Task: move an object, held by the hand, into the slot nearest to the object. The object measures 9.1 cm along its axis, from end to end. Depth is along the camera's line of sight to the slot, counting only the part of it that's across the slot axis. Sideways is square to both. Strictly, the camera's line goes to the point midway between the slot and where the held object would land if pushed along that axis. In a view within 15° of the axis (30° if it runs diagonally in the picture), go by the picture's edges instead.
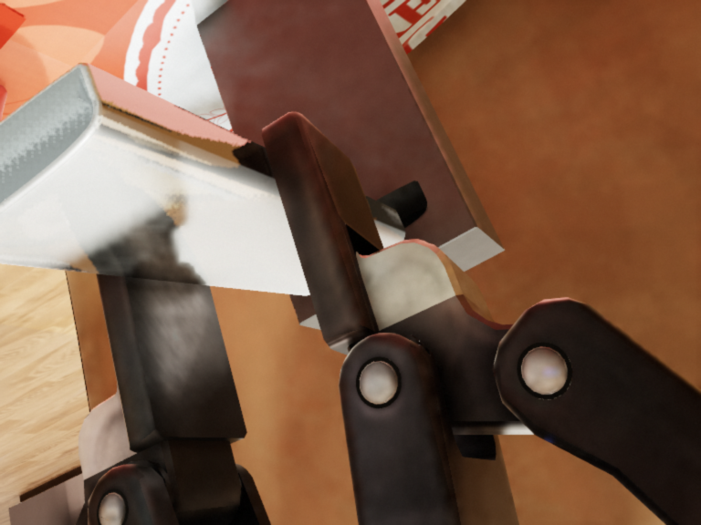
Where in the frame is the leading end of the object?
(347, 255)
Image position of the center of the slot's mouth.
(369, 226)
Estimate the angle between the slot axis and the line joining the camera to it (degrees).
30 deg
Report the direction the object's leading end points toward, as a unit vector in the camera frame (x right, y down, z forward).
[0.42, 0.10, 0.90]
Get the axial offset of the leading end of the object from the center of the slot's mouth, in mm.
10.1 mm
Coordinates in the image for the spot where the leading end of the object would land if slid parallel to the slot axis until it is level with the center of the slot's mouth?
(366, 263)
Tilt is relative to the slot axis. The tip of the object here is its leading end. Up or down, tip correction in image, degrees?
Down 4°
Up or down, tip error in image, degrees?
Up 4°
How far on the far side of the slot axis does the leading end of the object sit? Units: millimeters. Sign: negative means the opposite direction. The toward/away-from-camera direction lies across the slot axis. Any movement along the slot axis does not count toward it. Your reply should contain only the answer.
-4.0
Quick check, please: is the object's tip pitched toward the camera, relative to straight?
No
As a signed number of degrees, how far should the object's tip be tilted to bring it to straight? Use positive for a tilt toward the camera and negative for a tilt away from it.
+6°
